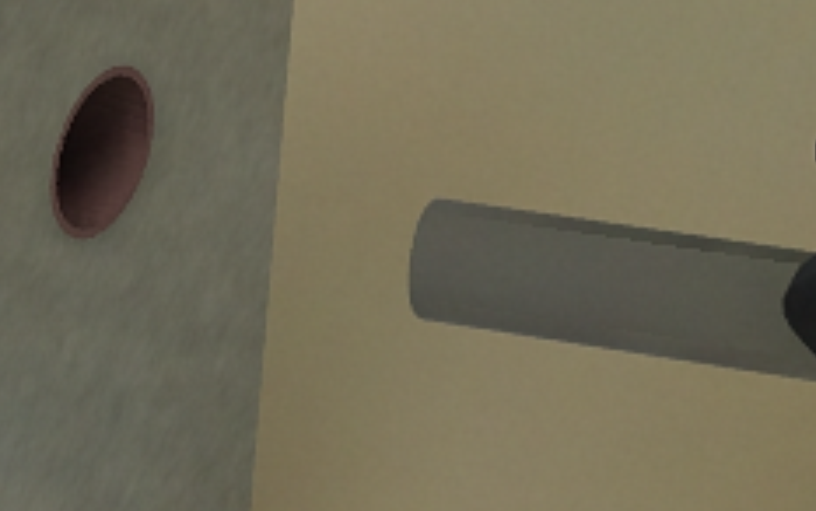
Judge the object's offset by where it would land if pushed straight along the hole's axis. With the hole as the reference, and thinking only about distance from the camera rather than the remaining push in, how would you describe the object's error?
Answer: Further from the camera than the target
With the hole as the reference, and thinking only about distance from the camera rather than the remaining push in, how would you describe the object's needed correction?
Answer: Closer to the camera
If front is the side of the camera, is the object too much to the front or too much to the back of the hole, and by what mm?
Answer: Too much to the back, 3.3 mm.
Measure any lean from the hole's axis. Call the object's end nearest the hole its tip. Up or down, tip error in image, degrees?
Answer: Down 10°
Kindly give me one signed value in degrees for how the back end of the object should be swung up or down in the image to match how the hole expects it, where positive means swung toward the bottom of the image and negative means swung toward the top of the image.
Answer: +10°
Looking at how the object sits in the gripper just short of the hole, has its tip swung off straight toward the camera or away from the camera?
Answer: Its tip has swung 9° toward the camera.
